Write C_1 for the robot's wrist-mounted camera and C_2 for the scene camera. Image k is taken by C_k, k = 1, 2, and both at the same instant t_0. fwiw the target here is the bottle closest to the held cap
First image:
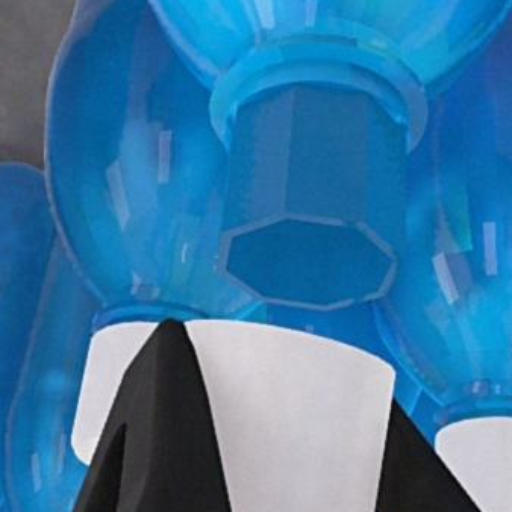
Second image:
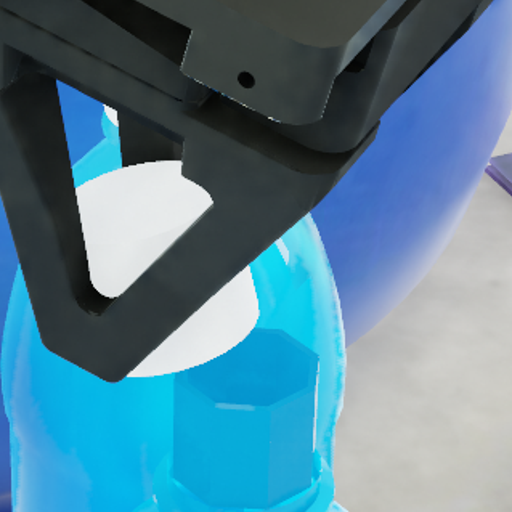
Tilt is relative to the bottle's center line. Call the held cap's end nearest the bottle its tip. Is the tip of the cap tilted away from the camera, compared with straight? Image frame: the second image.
No

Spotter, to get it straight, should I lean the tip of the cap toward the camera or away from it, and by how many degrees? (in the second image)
Away from the camera, 6.2°

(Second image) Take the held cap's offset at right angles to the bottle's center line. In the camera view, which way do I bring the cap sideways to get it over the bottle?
To the right

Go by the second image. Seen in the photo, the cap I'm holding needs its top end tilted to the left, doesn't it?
No

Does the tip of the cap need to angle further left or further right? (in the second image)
Further left

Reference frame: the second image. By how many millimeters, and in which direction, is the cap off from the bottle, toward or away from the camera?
2 mm away from the camera
